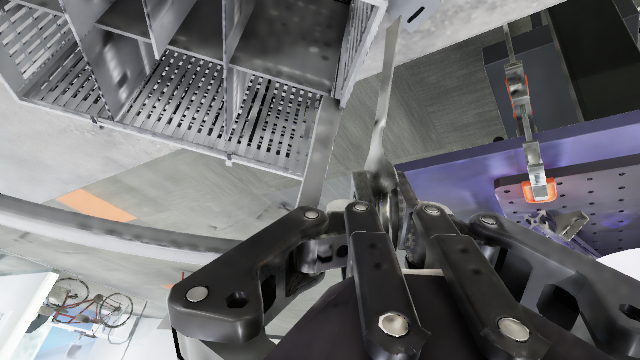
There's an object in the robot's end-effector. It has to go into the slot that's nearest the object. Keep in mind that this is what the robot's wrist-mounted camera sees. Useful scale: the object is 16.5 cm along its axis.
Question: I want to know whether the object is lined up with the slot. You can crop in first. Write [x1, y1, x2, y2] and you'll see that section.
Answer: [340, 0, 450, 110]
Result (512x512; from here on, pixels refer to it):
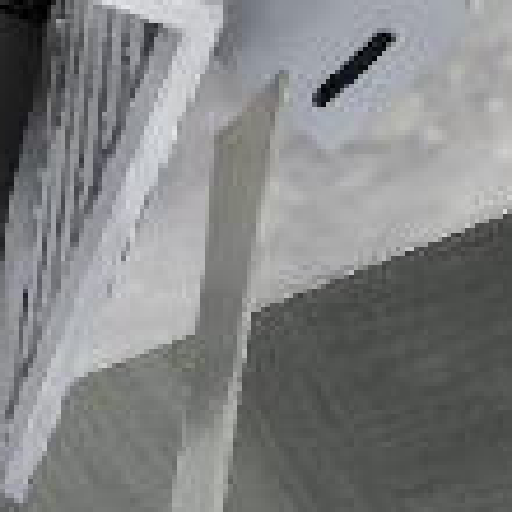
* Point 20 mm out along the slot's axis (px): [349, 149]
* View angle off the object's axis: 33°

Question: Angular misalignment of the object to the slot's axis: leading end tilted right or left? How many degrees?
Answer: Left, 1°

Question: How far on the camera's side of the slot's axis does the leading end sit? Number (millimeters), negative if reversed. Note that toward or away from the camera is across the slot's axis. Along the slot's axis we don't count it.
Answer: 4.6

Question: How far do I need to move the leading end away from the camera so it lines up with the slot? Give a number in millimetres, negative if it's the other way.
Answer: 4.6
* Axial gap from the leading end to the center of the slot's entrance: 15.9 mm
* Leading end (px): [251, 105]
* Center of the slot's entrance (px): [352, 69]
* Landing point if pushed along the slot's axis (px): [257, 43]
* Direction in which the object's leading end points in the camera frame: [0.16, -0.84, 0.52]
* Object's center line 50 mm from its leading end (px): [233, 341]

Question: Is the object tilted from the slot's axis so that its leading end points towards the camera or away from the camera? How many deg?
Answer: Towards, 1°
